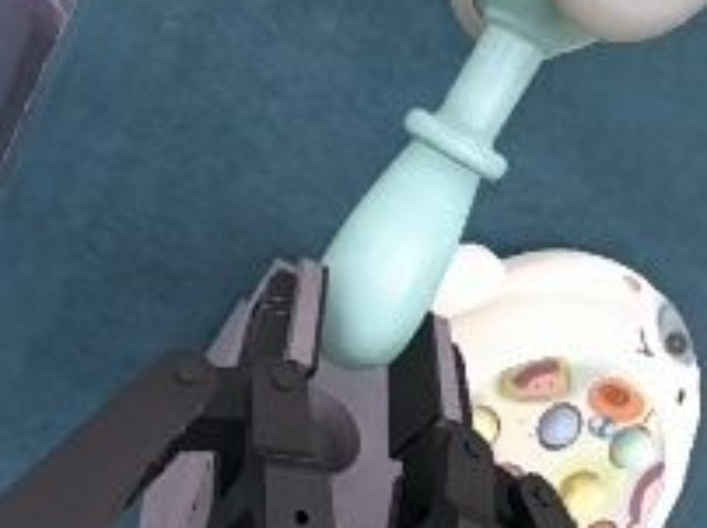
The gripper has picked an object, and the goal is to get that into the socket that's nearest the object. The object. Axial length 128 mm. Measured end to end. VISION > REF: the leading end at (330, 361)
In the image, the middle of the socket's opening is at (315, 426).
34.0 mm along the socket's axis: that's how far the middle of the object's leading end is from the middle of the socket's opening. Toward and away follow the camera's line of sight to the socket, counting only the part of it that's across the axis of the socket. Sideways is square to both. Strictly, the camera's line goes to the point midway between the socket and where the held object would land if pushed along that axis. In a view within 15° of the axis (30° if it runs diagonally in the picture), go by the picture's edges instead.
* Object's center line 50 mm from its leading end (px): (422, 204)
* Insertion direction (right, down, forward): [-0.49, 0.60, 0.64]
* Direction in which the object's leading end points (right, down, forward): [-0.47, 0.81, 0.36]
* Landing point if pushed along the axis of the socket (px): (279, 422)
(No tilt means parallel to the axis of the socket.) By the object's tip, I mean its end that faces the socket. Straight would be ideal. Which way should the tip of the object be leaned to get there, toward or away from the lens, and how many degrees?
Away from the lens, 17.4°
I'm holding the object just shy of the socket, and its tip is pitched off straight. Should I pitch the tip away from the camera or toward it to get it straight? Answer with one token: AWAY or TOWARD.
AWAY
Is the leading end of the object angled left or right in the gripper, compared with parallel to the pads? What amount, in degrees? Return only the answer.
Left, 1.6 degrees
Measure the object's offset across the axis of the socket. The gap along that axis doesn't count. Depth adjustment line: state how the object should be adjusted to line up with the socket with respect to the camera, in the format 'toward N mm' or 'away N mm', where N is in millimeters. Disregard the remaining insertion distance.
away 9.0 mm
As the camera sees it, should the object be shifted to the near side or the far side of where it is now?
the far side
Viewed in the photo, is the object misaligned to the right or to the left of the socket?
Left
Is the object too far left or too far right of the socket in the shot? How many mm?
Left, 9.6 mm
